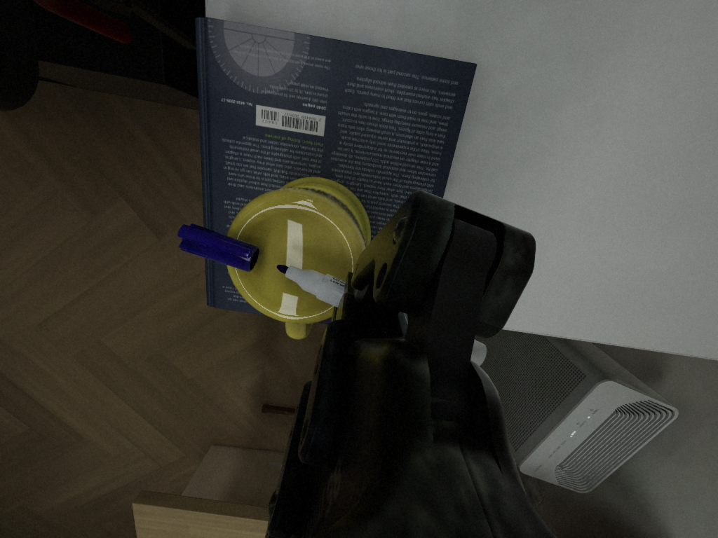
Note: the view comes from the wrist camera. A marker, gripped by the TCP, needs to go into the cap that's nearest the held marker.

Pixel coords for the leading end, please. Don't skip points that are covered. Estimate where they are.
(276, 266)

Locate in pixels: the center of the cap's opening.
(254, 259)

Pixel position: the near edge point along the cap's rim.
(251, 258)

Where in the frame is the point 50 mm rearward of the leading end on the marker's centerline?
(357, 301)

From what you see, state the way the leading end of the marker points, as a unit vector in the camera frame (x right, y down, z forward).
[-0.92, -0.39, 0.08]

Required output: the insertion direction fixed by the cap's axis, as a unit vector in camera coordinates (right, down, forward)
[-0.94, -0.32, -0.12]

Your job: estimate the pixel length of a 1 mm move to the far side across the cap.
0.4

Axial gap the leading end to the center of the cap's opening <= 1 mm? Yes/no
No

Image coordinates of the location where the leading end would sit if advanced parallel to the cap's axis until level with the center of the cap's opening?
(253, 258)

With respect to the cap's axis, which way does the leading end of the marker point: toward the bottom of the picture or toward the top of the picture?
Up

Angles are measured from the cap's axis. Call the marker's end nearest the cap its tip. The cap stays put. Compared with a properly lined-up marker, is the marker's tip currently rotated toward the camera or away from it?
The tip is rotated 11° away from the camera.

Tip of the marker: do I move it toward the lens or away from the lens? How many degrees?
Toward the lens, 11°

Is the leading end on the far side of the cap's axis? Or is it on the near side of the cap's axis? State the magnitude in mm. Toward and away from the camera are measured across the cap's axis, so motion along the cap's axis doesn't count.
Unclear from this view: probably between 6.0 mm to the near side and 4.0 mm to the far side. A closer look or another angle would help.
